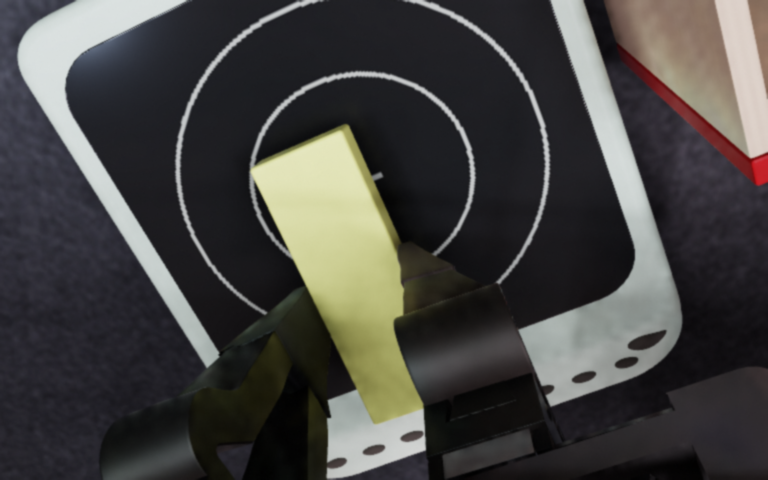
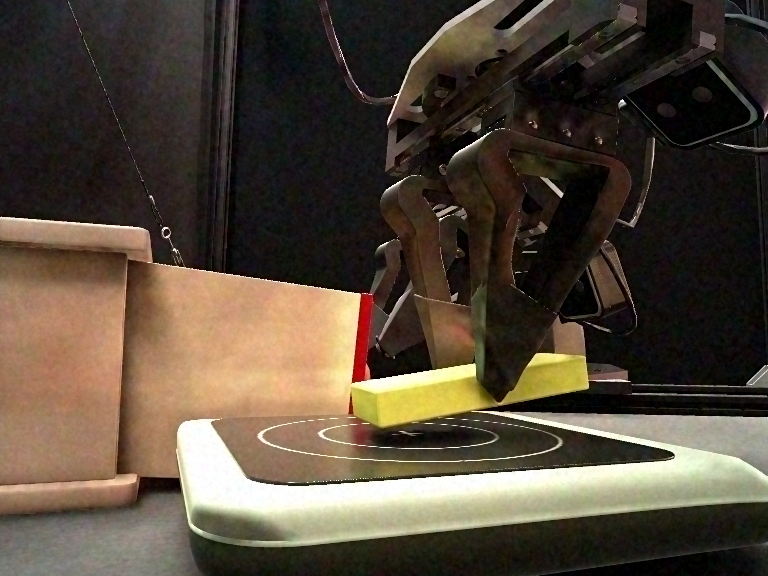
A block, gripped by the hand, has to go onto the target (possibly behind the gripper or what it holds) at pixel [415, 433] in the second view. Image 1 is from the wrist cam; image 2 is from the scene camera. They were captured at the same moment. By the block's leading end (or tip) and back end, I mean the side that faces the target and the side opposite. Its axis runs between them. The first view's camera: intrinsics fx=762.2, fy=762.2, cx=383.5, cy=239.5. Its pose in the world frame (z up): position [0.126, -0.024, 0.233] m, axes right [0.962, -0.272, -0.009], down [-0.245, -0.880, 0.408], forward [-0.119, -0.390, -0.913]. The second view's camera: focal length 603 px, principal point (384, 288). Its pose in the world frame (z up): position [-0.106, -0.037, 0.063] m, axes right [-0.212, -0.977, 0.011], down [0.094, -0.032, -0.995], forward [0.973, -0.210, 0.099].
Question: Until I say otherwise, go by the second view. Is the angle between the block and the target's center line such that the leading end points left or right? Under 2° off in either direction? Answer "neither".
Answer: Right

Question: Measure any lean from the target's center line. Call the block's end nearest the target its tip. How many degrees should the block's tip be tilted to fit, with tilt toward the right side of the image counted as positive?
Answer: -7°

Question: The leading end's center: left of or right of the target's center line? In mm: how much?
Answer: Right, 20 mm

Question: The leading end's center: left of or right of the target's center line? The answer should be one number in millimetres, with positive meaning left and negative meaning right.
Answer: -20

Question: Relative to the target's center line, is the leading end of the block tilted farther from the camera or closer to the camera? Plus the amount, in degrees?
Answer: Farther, 5°

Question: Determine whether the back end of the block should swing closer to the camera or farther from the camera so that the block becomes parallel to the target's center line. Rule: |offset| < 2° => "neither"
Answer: Farther

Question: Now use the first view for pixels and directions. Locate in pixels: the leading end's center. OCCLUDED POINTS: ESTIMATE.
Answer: (364, 272)

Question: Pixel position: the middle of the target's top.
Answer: (366, 191)

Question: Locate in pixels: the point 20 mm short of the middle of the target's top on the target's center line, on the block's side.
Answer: (363, 218)

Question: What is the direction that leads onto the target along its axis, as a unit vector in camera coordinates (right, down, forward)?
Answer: [0.01, -0.41, 0.91]

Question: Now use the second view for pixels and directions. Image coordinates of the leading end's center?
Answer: (472, 403)

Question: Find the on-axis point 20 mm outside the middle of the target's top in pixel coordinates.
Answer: (415, 374)

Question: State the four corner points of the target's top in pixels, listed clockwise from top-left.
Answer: (185, 417), (496, 408), (750, 456), (213, 494)

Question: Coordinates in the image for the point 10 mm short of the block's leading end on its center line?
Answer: (469, 374)

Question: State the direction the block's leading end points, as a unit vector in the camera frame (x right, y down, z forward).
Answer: [0.11, 0.99, -0.02]

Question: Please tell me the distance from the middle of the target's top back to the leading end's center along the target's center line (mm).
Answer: 11 mm

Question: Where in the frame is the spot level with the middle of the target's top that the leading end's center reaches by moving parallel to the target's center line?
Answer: (473, 434)

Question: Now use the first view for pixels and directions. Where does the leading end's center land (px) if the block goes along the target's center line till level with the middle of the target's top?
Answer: (365, 255)
